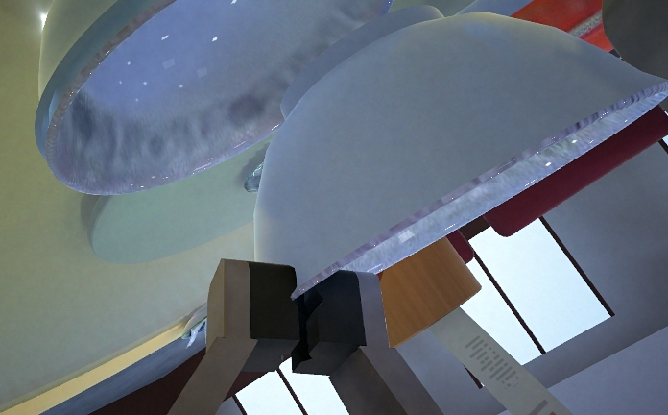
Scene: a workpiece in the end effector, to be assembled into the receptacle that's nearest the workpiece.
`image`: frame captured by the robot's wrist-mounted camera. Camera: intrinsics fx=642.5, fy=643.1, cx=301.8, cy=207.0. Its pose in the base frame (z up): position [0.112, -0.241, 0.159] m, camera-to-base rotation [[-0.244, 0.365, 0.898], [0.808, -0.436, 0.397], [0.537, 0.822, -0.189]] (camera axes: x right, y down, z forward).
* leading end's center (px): (360, 67)
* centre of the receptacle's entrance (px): (236, 86)
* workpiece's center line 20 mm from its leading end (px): (398, 129)
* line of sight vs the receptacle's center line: 67°
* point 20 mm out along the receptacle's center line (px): (272, 140)
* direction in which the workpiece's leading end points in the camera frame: [-0.48, -0.86, 0.18]
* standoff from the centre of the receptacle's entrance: 0.0209 m
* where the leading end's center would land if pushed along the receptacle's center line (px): (318, 7)
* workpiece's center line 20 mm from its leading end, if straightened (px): (402, 126)
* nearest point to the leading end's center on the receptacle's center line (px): (273, 142)
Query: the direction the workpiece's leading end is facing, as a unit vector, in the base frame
[-0.03, 0.06, -1.00]
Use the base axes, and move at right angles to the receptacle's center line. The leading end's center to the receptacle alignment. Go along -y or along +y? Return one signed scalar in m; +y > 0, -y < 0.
-0.0221
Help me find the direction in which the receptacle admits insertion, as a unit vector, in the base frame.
[0.00, 0.00, -1.00]
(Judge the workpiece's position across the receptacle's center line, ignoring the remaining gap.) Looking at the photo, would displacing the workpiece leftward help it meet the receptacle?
Yes
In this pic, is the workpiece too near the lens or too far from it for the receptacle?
Too near
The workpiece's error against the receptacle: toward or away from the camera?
Toward
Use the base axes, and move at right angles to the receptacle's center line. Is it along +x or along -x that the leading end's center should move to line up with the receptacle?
+x
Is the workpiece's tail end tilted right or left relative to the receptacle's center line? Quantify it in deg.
4° left
